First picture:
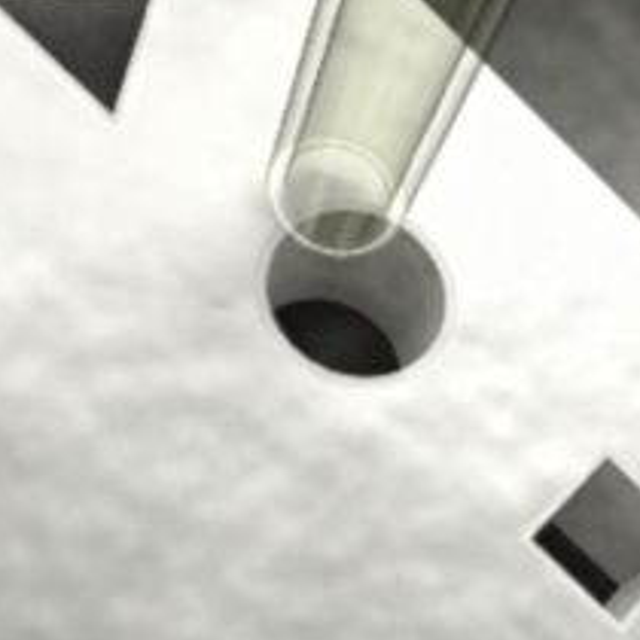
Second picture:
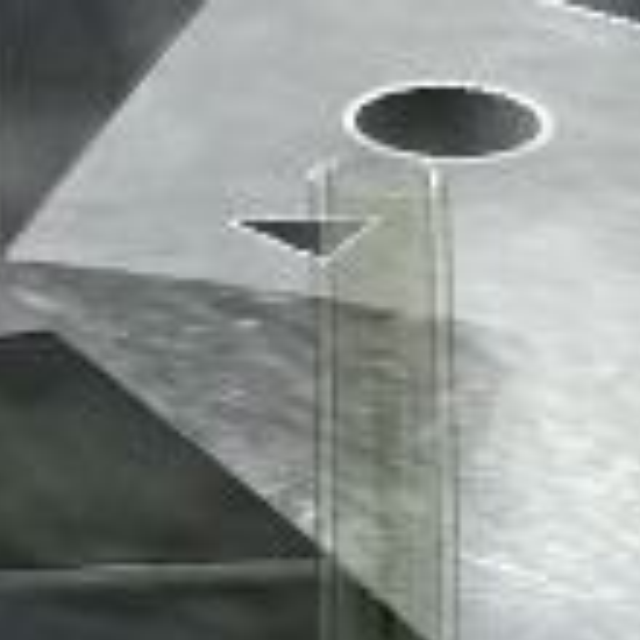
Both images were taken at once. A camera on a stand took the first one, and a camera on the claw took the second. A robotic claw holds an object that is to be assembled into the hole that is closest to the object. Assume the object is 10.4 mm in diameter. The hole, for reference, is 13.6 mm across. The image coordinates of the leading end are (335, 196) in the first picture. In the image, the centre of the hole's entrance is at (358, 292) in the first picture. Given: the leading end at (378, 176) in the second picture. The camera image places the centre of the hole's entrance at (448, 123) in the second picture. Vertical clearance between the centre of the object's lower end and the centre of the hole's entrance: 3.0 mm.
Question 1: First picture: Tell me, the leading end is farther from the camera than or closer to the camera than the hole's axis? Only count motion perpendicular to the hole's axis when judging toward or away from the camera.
farther

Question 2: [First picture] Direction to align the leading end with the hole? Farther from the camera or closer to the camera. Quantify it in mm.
closer, 5.3 mm

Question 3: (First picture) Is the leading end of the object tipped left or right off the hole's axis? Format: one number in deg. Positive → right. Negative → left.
-1

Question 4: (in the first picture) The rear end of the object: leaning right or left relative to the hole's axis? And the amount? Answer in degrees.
right, 1 degree

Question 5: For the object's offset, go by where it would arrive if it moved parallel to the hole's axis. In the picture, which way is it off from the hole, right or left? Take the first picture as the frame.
left

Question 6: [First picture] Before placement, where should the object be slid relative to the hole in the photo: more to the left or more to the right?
It should be slid more to the right.
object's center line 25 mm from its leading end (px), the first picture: (406, 16)
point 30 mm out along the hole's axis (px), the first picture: (445, 96)
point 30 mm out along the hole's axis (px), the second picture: (459, 492)
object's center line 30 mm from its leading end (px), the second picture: (386, 539)
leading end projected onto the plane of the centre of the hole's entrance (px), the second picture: (376, 142)
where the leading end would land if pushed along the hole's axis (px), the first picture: (329, 213)
